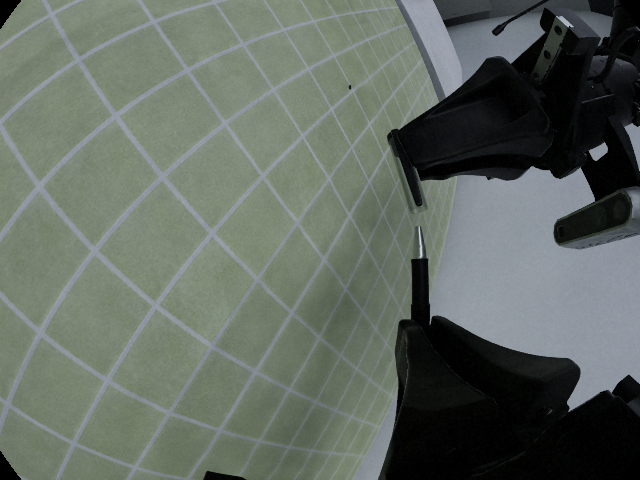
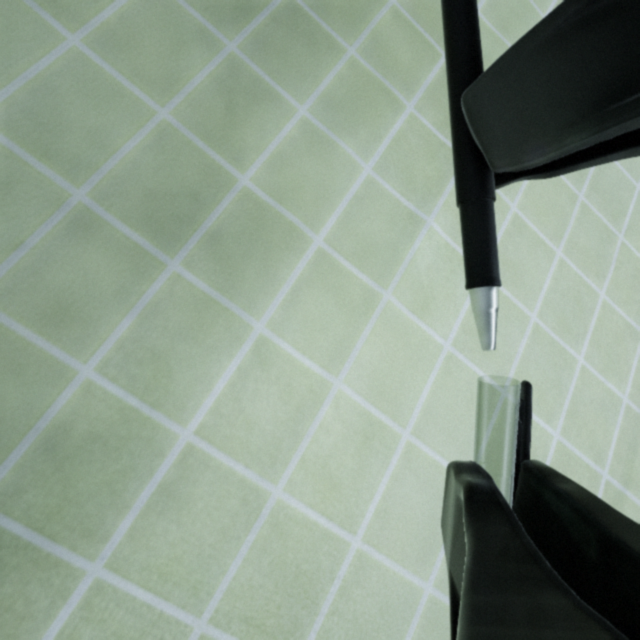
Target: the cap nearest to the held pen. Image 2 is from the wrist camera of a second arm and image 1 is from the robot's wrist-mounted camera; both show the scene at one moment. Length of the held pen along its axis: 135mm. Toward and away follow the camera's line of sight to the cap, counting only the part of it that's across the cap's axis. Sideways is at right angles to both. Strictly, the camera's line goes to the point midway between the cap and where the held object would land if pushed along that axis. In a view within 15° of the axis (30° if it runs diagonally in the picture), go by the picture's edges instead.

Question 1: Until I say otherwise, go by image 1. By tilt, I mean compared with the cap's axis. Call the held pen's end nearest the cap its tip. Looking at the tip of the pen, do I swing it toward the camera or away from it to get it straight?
Away
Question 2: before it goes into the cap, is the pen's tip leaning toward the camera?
yes
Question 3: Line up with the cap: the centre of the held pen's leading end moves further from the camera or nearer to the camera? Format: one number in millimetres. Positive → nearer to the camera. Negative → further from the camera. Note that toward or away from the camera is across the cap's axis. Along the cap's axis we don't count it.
2
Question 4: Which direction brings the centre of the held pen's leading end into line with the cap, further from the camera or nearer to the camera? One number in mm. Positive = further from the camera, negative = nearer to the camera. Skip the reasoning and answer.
-2
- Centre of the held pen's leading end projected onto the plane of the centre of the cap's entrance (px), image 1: (414, 212)
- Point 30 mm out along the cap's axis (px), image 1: (434, 272)
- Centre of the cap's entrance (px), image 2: (498, 380)
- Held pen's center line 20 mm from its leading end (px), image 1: (419, 268)
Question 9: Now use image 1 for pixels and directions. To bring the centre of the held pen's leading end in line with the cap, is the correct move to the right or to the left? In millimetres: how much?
3 mm right
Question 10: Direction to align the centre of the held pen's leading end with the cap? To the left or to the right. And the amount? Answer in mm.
3 mm right
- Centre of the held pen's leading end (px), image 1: (417, 226)
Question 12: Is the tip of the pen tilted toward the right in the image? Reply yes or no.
yes
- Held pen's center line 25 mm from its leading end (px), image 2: (480, 249)
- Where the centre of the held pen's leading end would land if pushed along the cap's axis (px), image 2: (487, 377)
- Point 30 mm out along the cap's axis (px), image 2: (506, 255)
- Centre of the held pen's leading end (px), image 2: (488, 350)
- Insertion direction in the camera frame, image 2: [-0.01, 0.99, 0.13]
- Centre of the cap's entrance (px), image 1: (419, 210)
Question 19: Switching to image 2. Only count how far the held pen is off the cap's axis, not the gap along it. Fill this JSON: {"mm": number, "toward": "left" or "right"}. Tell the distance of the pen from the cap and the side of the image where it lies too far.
{"mm": 3, "toward": "left"}
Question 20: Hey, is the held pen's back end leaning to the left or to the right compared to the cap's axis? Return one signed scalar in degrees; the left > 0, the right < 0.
8
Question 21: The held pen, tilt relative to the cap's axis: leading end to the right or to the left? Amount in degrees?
8° right
